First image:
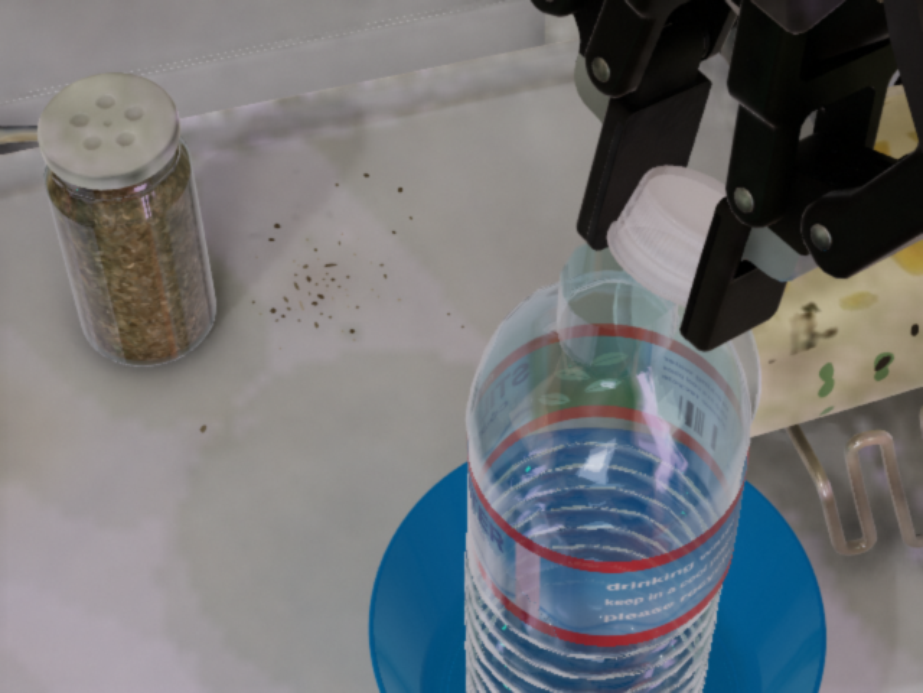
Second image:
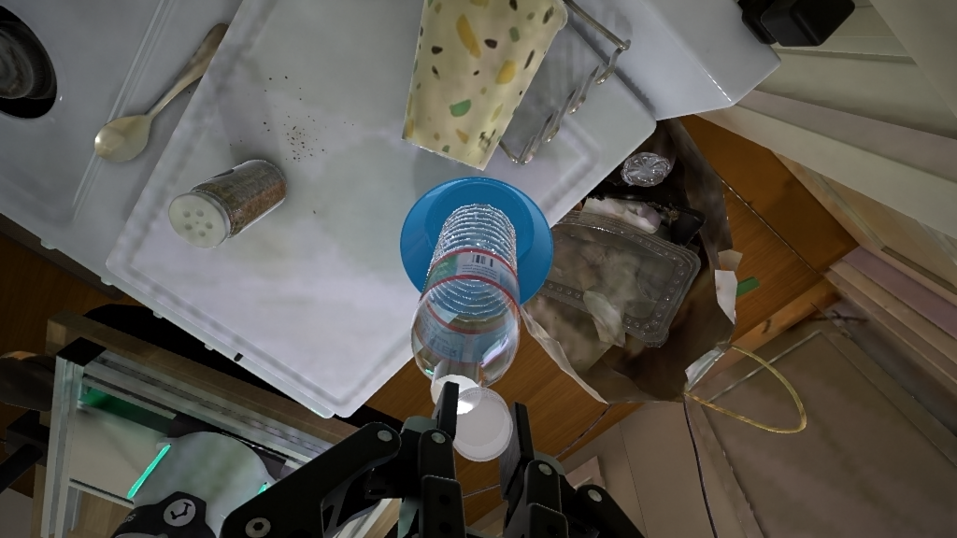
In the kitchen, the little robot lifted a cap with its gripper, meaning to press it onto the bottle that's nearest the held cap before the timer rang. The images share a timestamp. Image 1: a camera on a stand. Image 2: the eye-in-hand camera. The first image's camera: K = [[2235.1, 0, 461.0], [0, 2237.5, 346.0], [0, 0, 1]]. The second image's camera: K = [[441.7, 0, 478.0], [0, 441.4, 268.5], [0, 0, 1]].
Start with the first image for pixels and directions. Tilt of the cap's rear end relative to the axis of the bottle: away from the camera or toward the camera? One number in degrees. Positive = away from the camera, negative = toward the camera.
23
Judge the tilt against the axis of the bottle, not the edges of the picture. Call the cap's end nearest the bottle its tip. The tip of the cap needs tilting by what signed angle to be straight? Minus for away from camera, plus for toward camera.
-23°
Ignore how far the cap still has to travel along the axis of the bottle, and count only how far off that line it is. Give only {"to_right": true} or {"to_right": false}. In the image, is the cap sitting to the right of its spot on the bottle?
{"to_right": true}
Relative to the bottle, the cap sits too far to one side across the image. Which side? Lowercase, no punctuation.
right
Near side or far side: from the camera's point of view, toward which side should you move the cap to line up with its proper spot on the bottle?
Far side
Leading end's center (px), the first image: (671, 264)
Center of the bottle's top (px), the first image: (619, 281)
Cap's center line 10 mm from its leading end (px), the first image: (695, 224)
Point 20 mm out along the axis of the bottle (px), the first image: (623, 220)
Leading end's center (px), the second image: (477, 419)
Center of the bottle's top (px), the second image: (455, 394)
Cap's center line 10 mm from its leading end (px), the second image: (480, 426)
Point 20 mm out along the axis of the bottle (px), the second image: (450, 427)
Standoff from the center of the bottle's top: 14.1 mm
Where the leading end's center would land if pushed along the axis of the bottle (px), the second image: (479, 396)
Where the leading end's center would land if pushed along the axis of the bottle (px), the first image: (667, 306)
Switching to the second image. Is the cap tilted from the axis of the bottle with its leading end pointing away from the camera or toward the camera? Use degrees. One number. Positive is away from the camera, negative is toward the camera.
31
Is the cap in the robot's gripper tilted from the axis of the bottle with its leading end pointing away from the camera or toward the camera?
Away
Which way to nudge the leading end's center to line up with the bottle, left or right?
Left
